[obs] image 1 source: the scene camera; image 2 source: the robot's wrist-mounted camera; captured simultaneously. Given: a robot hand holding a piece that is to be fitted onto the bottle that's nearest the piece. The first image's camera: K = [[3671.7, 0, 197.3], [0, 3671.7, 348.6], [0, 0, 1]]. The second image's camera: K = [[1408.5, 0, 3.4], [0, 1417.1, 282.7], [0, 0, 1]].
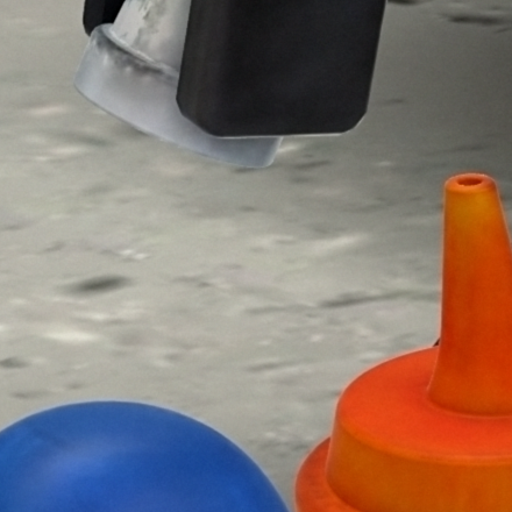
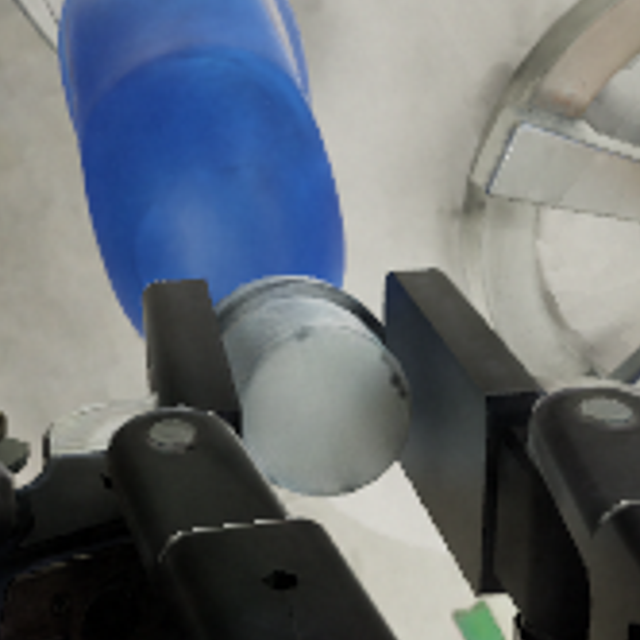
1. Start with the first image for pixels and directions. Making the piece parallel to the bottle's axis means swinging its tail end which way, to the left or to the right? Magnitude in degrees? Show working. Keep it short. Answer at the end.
Leading end at x=171, y=123
10 mm back along its center line: x=203, y=46
If it were straight, that would be at x=176, y=41
The difference has a component of 28.2 px to the right
At about 8.55 px/mm, that's 28.2 / 8.55 = 3.3 mm
Its tail end leans asin(3.3 / 10) = 19° that way, so its leading end points to the left
Final answer: 19 degrees left
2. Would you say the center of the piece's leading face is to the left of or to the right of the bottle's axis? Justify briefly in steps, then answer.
Leading end at x=171, y=123, bottle at x=98, y=417
Gap along the axis ≈ 37.6 mm
Pushed straight on, it lands at x=155, y=419
Its miss has a component of 57.1 px to the right
Scale that way ≈ 8.24 px/mm
Offset = 57.1 / 8.24 = 6.9 mm
Final answer: right
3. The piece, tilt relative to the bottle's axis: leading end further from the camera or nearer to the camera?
nearer
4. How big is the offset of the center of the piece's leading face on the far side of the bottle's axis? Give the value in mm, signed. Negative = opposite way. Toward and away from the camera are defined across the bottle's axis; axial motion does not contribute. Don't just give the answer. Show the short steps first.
The first image: leading end at x=171, y=123, bottle at x=98, y=417
The second image: leading end at x=284, y=375, bottle at x=233, y=290
Let g be the gap along the axis, d the offset away from the first image's camera, and s the offset to the right in the first image
s ≈ 6.9 mm
In the first image it looks 35.0 mm out along the axis: 0.93 g + 0.38 d = 35.0
In the second image it looks 3.9 mm across the axis (right is positive): -0.79 d + 0.61 s = 3.9
Solving: g = 37.5 mm, d = 0.4 mm
Final answer: 0.4
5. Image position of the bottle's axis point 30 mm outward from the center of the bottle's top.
x=109, y=183
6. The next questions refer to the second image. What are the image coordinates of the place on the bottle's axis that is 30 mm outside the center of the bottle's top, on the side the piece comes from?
x=255, y=390
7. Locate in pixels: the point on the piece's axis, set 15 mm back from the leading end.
x=308, y=397
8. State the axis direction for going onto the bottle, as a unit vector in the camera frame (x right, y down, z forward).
[0.05, -0.43, 0.90]
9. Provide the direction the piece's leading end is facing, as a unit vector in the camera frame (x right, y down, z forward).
[0.01, -0.10, 0.99]
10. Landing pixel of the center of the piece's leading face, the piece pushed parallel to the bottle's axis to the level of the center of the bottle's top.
x=251, y=251
